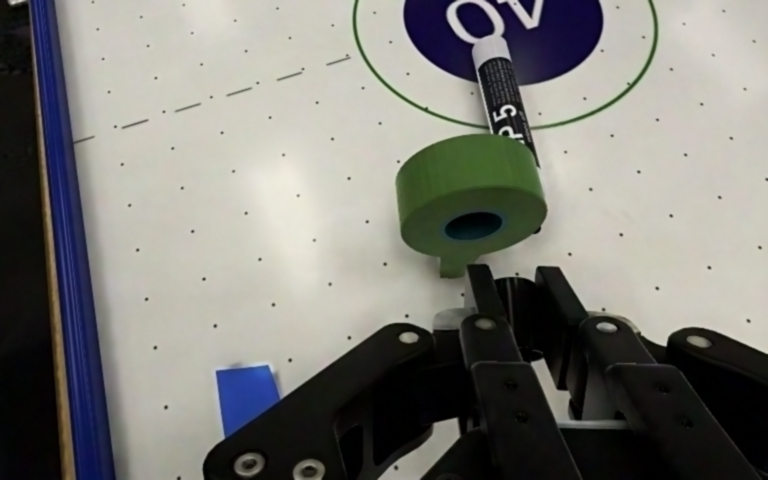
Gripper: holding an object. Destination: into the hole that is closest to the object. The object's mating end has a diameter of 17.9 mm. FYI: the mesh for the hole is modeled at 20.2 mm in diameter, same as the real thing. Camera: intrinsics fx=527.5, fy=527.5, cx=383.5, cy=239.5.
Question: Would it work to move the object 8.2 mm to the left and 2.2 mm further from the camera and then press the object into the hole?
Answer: No. Swing the object's back end 7 deg to the right, pivoting on its leading end. Then make that move, and slide it straight in.
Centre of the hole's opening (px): [473, 226]
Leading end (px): [510, 285]
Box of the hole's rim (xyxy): [444, 212, 502, 240]
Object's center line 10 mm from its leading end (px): [512, 315]
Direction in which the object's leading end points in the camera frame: [0.04, -0.89, 0.45]
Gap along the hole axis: 24.8 mm
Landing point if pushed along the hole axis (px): [496, 219]
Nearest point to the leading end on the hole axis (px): [485, 292]
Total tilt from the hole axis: 7 deg
